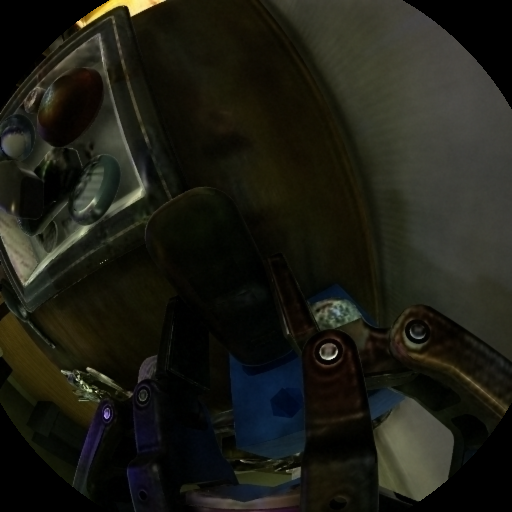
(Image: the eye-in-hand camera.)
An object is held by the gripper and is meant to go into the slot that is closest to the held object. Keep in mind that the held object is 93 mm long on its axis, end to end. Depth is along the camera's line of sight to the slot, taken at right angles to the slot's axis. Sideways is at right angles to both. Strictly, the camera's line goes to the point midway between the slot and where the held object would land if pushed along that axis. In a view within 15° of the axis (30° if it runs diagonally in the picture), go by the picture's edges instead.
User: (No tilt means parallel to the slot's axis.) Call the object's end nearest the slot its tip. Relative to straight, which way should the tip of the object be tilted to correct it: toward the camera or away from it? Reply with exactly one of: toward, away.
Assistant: toward

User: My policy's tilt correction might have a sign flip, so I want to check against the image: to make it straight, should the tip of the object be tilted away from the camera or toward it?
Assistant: The tip should be tilted toward the camera.
